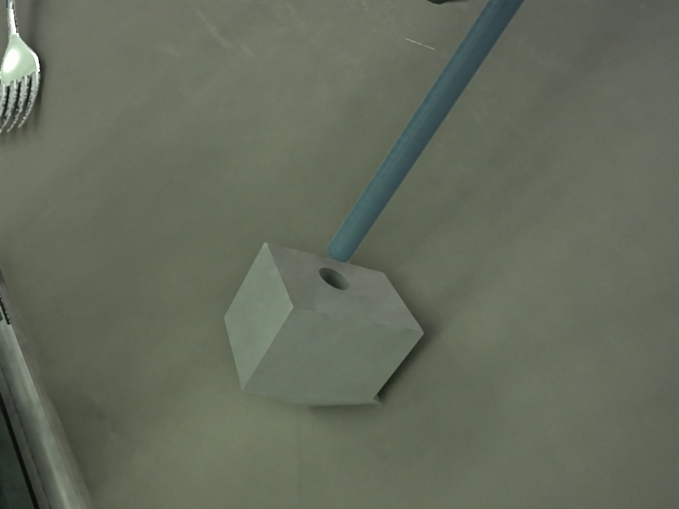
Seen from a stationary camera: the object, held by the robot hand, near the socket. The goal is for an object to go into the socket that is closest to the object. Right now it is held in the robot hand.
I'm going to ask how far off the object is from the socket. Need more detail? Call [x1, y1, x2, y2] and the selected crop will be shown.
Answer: [270, 170, 430, 330]
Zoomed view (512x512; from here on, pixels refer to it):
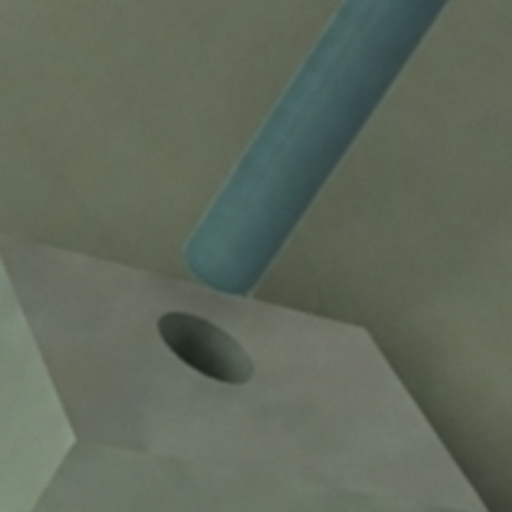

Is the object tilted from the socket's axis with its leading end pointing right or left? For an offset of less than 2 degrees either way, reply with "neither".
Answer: neither

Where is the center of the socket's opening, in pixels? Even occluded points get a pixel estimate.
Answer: (206, 347)

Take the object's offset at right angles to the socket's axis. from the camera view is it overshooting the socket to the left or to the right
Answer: to the left

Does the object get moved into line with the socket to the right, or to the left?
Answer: right

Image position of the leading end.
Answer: (212, 278)

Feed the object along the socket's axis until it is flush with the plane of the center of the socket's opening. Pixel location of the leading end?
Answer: (175, 336)

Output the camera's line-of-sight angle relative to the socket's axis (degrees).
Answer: 64 degrees

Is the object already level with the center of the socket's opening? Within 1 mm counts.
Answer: No

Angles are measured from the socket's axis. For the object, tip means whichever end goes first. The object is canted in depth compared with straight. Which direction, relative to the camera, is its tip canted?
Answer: Toward the camera

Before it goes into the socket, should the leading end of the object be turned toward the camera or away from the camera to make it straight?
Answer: away

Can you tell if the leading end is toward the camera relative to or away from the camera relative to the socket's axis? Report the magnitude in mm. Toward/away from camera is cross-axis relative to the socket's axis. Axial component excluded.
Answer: Toward, 1.3 mm

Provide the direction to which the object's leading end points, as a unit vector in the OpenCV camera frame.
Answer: [-0.52, 0.78, 0.34]

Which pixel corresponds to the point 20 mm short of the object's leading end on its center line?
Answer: (351, 68)
